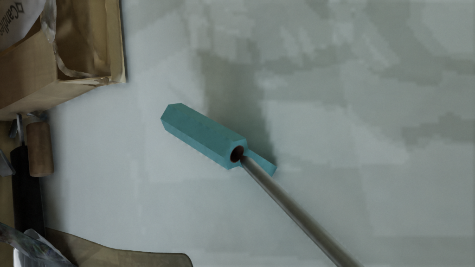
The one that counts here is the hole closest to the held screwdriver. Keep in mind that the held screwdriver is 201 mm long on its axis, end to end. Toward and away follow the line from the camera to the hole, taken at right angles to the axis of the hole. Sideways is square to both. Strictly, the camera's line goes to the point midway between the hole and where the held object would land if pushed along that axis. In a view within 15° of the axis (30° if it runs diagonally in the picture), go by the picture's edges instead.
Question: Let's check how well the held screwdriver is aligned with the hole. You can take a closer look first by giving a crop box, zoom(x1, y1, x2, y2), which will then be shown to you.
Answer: zoom(200, 120, 300, 220)
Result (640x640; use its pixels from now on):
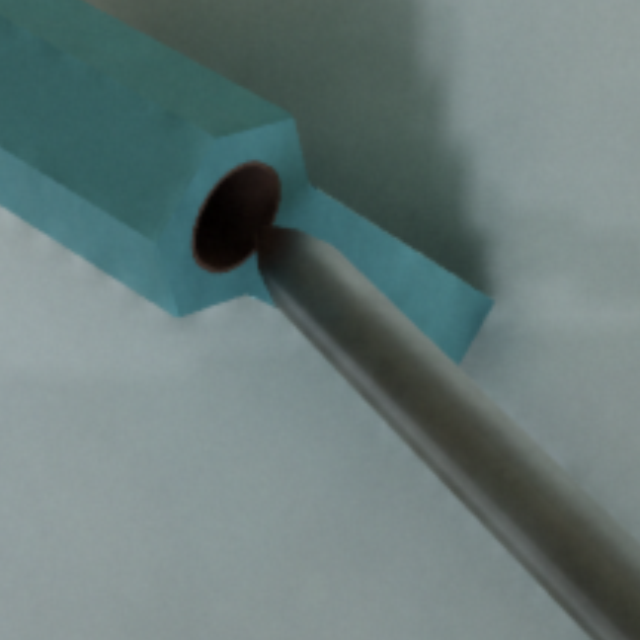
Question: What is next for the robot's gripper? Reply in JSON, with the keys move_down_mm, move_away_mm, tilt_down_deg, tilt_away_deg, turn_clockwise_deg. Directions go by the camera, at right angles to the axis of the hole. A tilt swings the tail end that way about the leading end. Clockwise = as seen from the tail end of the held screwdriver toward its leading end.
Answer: {"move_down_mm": -0.1, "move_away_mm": -3.6, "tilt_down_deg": -9, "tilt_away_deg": 20, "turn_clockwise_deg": 0}
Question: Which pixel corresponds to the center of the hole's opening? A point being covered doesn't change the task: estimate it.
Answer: (236, 217)
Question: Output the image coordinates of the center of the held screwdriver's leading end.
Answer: (263, 234)
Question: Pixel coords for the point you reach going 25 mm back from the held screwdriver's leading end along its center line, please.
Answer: (420, 396)
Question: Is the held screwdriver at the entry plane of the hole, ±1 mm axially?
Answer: yes
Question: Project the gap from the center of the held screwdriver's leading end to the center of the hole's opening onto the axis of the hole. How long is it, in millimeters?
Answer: 0.5 mm
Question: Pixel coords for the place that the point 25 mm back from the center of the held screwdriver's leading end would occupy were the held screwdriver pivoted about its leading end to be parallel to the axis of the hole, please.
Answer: (520, 385)
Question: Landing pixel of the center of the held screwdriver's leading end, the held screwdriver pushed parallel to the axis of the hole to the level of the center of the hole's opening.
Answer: (258, 231)
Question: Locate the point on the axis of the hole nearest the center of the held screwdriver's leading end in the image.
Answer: (241, 220)
